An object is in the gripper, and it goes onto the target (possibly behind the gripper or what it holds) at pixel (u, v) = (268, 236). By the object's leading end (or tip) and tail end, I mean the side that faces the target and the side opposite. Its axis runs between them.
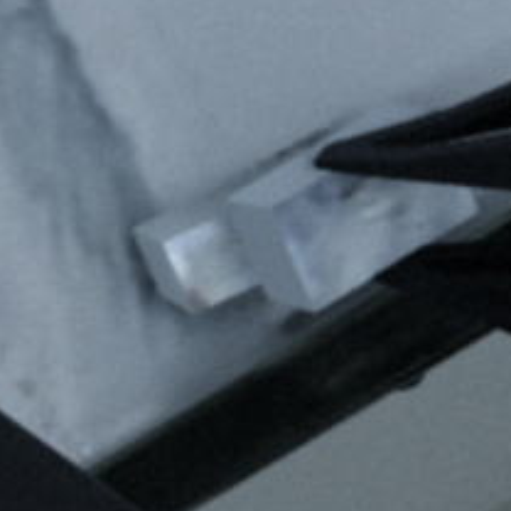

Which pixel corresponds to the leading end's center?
(325, 201)
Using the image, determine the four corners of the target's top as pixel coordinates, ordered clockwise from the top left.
(161, 242), (345, 155), (375, 230), (193, 315)
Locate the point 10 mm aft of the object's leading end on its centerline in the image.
(354, 206)
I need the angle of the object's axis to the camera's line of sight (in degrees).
52
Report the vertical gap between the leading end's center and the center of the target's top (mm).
8
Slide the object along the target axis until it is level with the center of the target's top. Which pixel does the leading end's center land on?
(306, 195)
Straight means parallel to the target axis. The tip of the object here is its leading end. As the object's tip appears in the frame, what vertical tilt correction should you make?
Tip tilted up
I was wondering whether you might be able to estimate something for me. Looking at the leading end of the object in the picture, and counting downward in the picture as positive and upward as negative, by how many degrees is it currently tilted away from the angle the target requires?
+7°
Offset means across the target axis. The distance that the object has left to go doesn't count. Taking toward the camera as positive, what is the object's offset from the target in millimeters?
-7 mm
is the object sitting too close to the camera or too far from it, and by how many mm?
too far from the camera, 7 mm
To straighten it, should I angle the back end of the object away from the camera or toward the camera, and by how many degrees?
Toward the camera, 6 degrees
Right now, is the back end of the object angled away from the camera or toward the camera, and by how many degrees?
Away from the camera, 6 degrees
